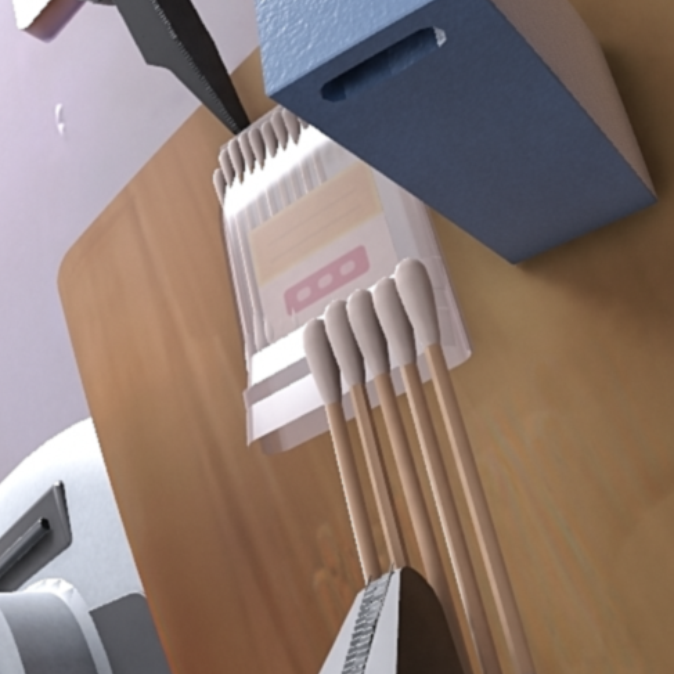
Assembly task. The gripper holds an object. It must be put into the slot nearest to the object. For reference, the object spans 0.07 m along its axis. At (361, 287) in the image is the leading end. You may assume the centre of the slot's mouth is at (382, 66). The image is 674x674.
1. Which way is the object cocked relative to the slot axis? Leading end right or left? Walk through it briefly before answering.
Leading end at (361, 287)
30 mm back along its center line: (414, 491)
If it were straight, that would be at (398, 500)
The difference has a component of 17.3 px right
At about 8.07 px/mm, that's 17.3 / 8.07 = 2.1 mm
Its back end leans asin(2.1 / 30) = 4° that way, so its leading end points left
So: left
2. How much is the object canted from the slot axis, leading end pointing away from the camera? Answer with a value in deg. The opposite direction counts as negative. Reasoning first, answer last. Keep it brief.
If it were straight, the object would be seen about 64° from end-on
It's seen about 59° from end-on
Its back end leans 64 - 59 = 5° towards the camera, so its leading end points away from the camera
So: +5
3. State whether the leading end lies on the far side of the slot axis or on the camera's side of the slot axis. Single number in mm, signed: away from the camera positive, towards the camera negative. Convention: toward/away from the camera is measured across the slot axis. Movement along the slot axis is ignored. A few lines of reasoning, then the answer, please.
Leading end at (361, 287), slot at (382, 66)
Gap along the axis ≈ 32.0 mm
Pushed straight in, it lands at (329, 105)
Its miss has a component of 27.9 px away from the camera
Scale that way ≈ 4.09 px/mm
Offset = 27.9 / 4.09 = 6.8 mm
So: +6.8
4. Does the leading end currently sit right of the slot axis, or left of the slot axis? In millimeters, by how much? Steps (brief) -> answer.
Leading end at (361, 287), slot at (382, 66)
Gap along the axis ≈ 32.0 mm
Pushed straight in, it lands at (329, 105)
Its miss has a component of 59.3 px left
Scale that way ≈ 6.61 px/mm
Offset = 59.3 / 6.61 = 9.0 mm
So: left, 9.0 mm
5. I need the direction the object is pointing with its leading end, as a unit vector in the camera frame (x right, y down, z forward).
[-0.23, -0.84, 0.48]
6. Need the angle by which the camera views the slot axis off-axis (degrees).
50°
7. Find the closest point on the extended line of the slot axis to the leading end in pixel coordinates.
(423, 252)
